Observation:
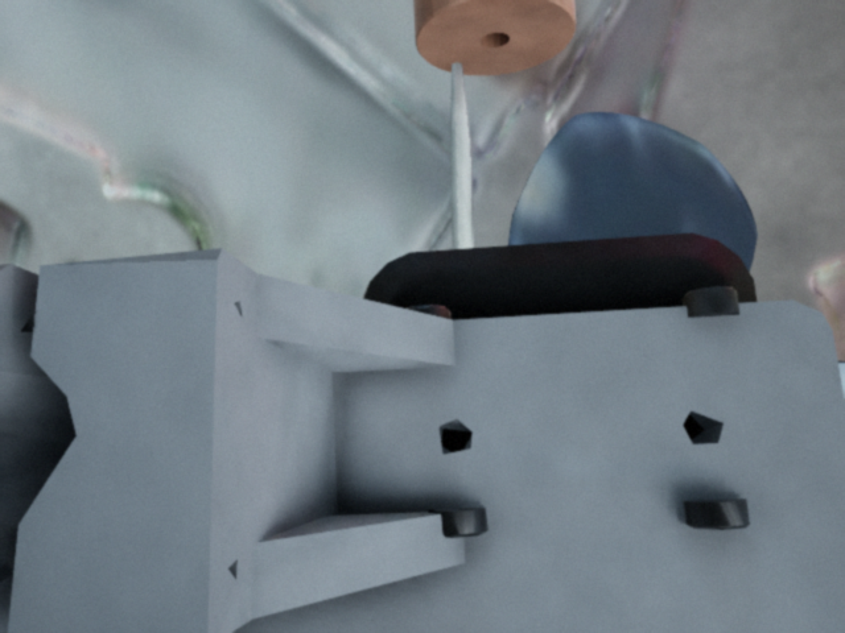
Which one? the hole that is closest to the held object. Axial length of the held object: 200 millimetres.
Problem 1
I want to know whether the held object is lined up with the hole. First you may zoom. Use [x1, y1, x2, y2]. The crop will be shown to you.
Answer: [410, 0, 620, 210]
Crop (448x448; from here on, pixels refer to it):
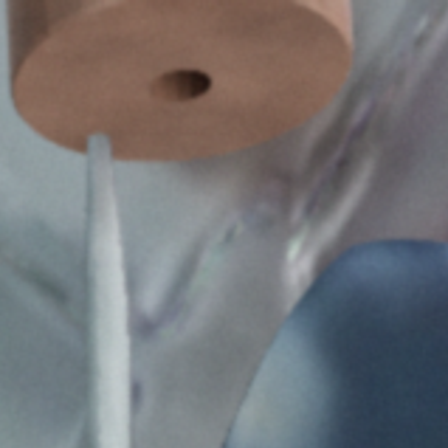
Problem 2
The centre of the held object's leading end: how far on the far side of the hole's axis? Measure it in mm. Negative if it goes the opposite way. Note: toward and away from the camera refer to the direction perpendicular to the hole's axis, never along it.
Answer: 5
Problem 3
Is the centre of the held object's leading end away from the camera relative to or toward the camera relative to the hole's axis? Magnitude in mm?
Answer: Away, 5 mm
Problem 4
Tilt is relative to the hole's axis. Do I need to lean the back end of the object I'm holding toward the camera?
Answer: Yes.
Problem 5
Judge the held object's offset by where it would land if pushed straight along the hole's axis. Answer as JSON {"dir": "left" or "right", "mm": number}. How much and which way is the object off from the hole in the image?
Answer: {"dir": "left", "mm": 10}
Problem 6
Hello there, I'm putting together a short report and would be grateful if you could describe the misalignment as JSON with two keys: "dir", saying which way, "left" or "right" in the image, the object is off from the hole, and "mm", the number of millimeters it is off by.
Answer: {"dir": "left", "mm": 10}
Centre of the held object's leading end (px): (99, 138)
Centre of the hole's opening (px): (179, 85)
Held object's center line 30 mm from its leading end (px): (107, 377)
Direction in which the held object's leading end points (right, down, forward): [-0.03, -1.00, 0.02]
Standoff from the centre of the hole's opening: 3 mm
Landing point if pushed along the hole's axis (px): (97, 114)
